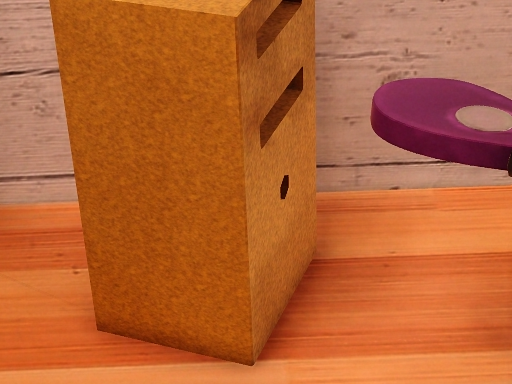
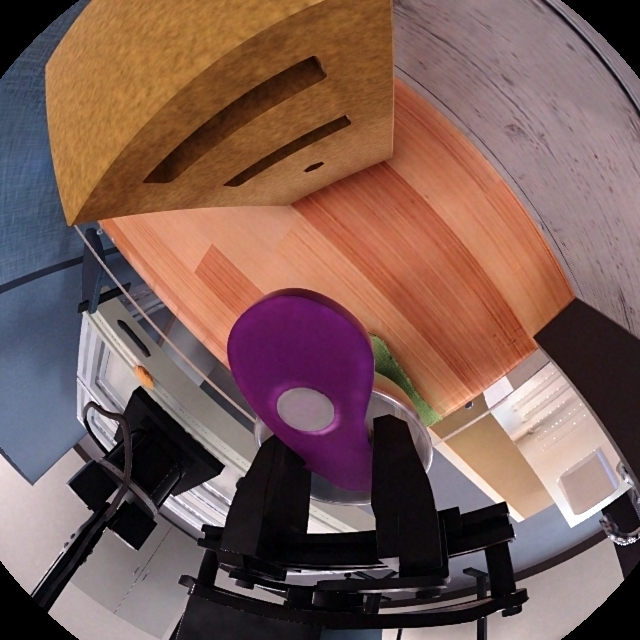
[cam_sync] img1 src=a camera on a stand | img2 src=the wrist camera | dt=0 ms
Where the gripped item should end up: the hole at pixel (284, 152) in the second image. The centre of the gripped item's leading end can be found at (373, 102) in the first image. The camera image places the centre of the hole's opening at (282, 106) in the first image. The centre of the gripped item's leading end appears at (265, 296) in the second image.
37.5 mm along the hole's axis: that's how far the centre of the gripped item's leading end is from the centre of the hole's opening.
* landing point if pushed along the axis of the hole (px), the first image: (263, 85)
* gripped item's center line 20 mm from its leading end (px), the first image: (435, 114)
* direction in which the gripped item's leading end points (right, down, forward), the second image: [-0.40, -0.87, -0.30]

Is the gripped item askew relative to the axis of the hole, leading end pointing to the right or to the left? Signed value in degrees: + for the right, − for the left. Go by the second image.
0.8
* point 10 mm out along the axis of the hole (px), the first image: (309, 110)
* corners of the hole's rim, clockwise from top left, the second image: (221, 185), (347, 113), (352, 124), (237, 187)
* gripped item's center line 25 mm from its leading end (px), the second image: (304, 371)
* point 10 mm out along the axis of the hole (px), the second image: (298, 178)
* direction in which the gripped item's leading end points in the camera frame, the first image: [-0.92, -0.22, 0.32]

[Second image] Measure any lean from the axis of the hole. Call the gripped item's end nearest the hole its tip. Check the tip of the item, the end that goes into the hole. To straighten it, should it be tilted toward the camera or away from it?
Away from it

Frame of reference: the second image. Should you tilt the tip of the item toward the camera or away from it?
away

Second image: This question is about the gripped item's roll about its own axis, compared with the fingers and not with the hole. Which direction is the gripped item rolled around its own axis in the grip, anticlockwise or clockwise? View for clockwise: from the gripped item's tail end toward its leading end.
clockwise
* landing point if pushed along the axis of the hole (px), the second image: (208, 175)

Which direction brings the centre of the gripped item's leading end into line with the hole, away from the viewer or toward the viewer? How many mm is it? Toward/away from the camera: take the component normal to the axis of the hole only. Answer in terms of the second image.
away, 9.8 mm

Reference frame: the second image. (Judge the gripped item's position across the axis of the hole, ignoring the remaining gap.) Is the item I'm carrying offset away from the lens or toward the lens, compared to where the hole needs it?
It's offset toward the lens.

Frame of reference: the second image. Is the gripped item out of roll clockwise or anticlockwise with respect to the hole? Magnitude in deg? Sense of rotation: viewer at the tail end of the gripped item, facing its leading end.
clockwise, 6.4°
